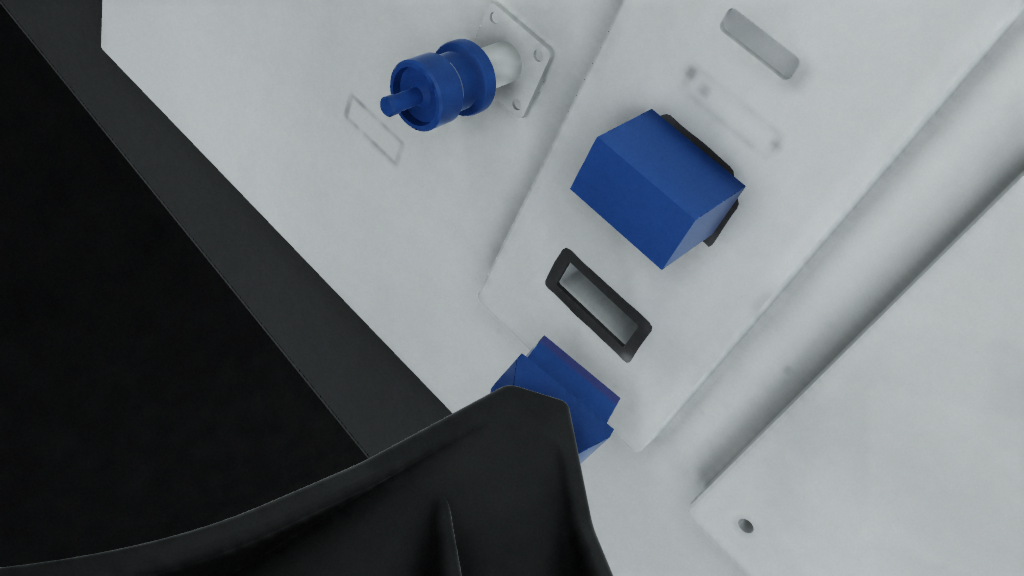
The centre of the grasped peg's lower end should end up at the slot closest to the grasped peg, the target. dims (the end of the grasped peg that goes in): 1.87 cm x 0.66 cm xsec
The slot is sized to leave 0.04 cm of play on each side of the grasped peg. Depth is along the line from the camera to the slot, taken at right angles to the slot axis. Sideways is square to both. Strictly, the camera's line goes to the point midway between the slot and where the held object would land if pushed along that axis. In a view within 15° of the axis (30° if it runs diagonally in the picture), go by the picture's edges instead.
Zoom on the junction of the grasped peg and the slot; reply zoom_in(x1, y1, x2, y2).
zoom_in(470, 190, 740, 460)
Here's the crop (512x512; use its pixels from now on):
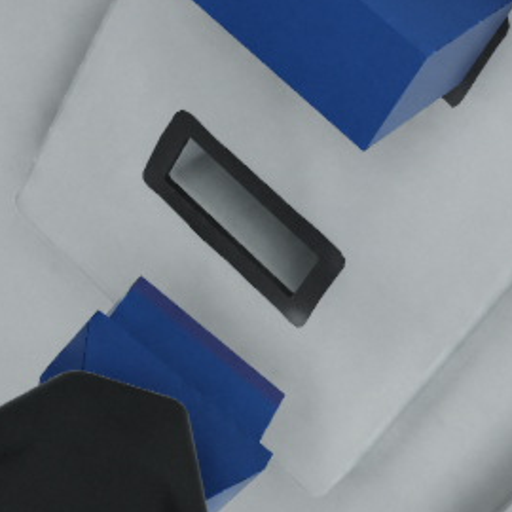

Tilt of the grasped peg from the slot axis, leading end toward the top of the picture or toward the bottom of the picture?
Up

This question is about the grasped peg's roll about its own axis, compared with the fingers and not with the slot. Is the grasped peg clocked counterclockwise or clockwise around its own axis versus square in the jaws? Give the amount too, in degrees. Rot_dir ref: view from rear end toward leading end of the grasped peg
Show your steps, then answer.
Across its leading end, its midline runs from (123, 293) to (267, 412)
Square in the fingers, that would run from (120, 298) to (271, 408)
So it's rolled about 5° clockwise
=> 5° clockwise

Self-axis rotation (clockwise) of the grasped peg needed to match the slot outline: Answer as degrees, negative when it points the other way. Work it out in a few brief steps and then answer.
Across its leading end, its midline runs from (123, 293) to (267, 412)
Matched to the slot, that would run from (119, 299) to (272, 406)
So it's rolled about 6° clockwise
=> -6

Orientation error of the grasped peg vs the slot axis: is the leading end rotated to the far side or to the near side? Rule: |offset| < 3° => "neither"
Far side

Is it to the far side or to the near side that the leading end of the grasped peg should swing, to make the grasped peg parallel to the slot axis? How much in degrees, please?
11° to the near side

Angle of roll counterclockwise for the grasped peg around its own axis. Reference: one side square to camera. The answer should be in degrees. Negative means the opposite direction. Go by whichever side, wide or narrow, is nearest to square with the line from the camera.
-8

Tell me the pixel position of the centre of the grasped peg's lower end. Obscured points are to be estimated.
(195, 353)

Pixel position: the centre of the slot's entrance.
(239, 217)

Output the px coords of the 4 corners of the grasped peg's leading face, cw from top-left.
(140, 274), (286, 394), (249, 430), (107, 312)

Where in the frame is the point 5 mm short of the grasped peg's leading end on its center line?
(177, 380)

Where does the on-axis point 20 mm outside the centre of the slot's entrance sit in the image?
(123, 299)

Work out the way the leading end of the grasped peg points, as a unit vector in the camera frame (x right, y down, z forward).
[0.41, -0.46, 0.79]

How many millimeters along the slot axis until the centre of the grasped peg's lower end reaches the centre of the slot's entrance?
16.6 mm

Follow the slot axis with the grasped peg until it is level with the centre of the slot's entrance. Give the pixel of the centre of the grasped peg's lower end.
(288, 281)

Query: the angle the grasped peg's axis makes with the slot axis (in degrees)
16
